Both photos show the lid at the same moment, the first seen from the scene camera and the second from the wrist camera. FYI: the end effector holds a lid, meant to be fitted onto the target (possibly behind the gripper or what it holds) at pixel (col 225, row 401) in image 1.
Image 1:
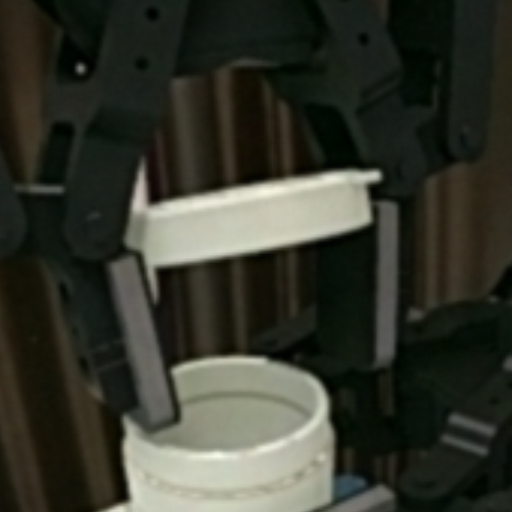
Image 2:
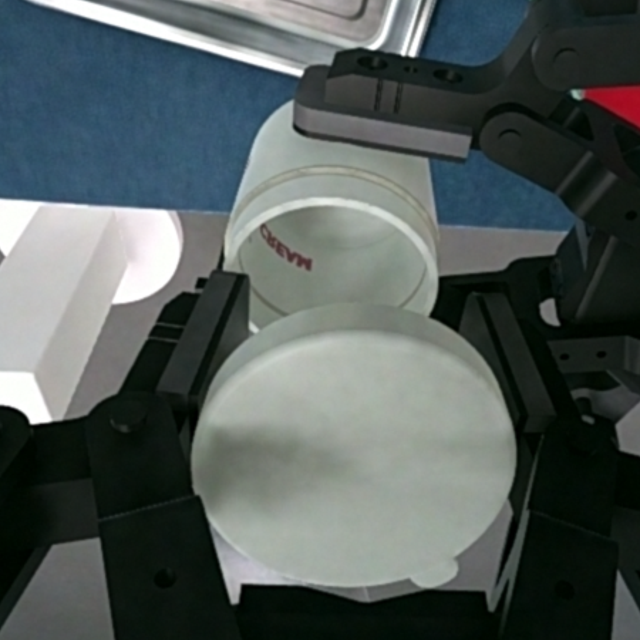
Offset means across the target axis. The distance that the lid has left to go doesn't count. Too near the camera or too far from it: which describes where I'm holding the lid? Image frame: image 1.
Too far from it.
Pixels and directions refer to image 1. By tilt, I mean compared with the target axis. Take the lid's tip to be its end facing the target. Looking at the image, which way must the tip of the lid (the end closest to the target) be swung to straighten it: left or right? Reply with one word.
left
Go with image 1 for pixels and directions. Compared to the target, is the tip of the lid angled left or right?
Right.
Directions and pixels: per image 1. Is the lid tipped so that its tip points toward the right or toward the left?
Its tip points toward the right.
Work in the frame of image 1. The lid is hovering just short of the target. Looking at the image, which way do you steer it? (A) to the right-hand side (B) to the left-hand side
B
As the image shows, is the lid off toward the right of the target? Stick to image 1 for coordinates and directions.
Yes
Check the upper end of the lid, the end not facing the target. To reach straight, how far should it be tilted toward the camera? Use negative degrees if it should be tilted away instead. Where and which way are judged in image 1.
14°
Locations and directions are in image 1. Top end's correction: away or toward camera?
toward
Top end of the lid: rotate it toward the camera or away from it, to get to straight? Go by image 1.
Toward
